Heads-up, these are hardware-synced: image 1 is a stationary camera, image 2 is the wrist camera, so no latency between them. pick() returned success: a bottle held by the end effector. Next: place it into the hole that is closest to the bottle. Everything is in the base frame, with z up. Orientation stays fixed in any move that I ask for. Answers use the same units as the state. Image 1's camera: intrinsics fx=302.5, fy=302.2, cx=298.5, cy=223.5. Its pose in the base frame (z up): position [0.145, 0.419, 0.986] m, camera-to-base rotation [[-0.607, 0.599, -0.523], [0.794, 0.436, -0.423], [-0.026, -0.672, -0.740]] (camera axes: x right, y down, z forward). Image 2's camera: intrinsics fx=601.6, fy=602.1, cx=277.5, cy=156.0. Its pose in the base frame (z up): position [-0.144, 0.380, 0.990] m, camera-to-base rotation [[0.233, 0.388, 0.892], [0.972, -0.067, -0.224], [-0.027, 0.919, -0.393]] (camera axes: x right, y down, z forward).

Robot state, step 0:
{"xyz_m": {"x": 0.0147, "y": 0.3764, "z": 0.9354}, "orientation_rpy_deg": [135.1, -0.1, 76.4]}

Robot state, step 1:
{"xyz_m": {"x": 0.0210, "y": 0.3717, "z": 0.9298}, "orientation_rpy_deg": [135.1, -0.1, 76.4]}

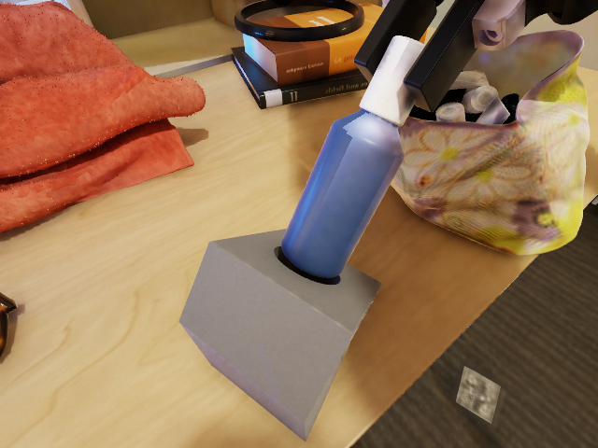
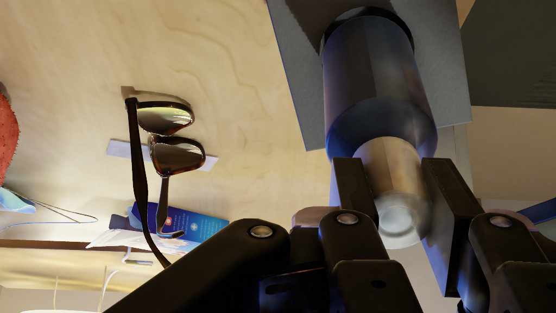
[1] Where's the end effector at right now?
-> {"x": 0.0210, "y": 0.3717, "z": 0.9298}

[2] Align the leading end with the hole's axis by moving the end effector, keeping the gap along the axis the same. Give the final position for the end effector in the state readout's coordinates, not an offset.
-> {"x": 0.0212, "y": 0.3717, "z": 0.9300}

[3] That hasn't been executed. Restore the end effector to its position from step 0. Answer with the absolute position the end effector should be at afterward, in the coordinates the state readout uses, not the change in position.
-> {"x": 0.0147, "y": 0.3764, "z": 0.9354}

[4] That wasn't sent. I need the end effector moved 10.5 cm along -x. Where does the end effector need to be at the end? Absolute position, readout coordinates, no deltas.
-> {"x": -0.0840, "y": 0.3717, "z": 0.9298}

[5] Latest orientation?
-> [135.1, -0.1, 76.4]
